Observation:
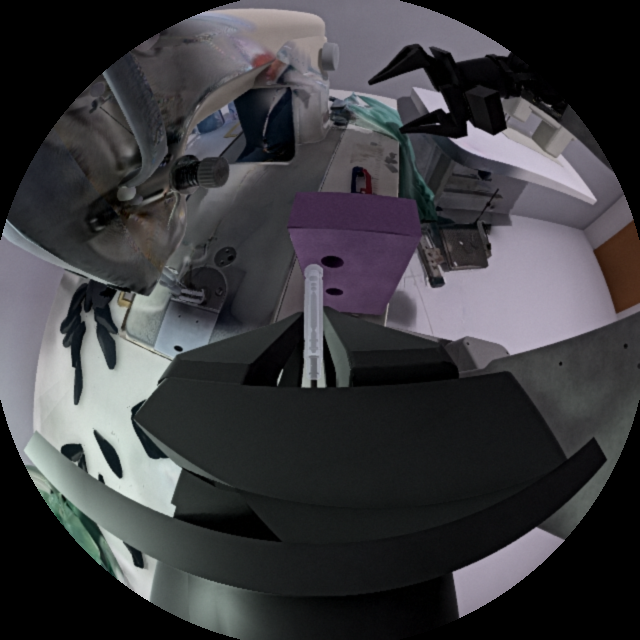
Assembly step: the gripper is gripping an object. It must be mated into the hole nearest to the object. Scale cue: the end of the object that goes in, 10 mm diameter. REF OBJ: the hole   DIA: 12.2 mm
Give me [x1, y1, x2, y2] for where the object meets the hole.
[270, 230, 370, 330]
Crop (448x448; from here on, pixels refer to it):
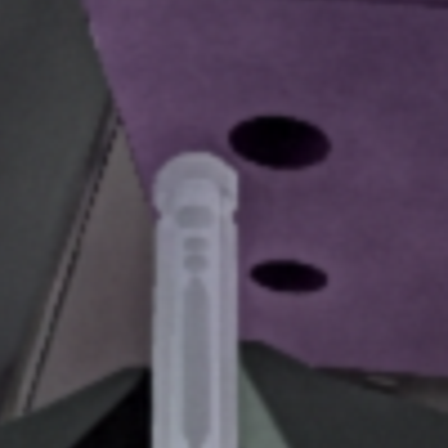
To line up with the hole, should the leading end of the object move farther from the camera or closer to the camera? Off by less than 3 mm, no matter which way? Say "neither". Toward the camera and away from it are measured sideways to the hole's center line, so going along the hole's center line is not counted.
Closer
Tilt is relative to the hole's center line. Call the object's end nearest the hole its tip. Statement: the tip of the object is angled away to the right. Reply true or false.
false
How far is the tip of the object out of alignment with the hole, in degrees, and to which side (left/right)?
7 degrees, left
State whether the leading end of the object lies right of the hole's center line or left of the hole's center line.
Left
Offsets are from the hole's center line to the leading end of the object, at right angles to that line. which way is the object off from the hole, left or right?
left
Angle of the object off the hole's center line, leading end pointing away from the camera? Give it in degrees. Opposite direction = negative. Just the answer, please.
1
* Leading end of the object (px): (196, 167)
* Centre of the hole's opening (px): (279, 143)
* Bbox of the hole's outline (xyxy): [228, 115, 331, 169]
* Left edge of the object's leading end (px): (157, 167)
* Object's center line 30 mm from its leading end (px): (195, 401)
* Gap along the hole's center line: 1.7 mm
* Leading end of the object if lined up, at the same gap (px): (278, 155)
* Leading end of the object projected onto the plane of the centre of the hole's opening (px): (198, 156)
